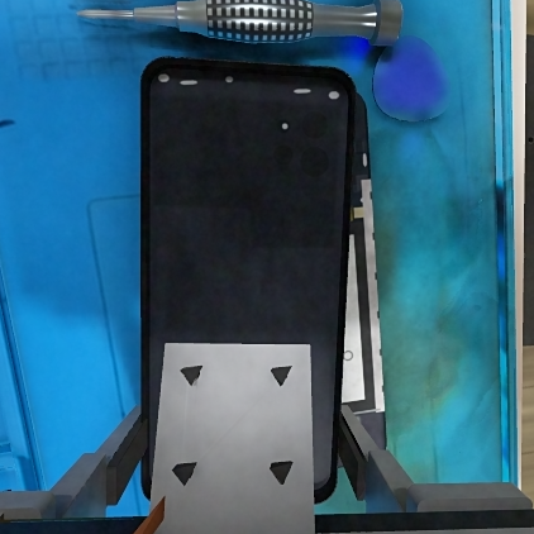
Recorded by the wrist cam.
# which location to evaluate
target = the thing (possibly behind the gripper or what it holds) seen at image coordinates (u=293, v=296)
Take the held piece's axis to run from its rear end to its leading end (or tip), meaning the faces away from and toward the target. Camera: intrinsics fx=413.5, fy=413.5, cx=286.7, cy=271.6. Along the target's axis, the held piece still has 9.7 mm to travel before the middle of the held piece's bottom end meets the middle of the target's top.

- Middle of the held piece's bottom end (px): (246, 292)
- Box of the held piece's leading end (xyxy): [152, 71, 346, 487]
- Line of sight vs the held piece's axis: 9°
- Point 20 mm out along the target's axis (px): (301, 306)
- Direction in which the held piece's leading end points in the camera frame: [-0.07, -0.11, 0.99]
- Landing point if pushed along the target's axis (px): (245, 288)
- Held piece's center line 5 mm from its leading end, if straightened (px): (246, 294)
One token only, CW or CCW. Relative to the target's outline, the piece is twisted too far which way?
CW
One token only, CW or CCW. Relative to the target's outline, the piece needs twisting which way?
CCW
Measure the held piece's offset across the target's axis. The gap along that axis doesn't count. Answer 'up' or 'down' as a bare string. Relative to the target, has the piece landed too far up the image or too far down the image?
up
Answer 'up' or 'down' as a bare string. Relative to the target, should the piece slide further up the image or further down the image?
down
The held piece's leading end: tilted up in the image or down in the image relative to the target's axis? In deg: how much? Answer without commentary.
Down, 2°
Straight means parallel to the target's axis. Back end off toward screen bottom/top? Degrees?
Toward screen top, 2°
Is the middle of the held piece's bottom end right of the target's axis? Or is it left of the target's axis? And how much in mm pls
Left, 19.9 mm
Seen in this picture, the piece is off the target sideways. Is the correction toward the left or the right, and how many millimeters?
Toward the right, 19.9 mm
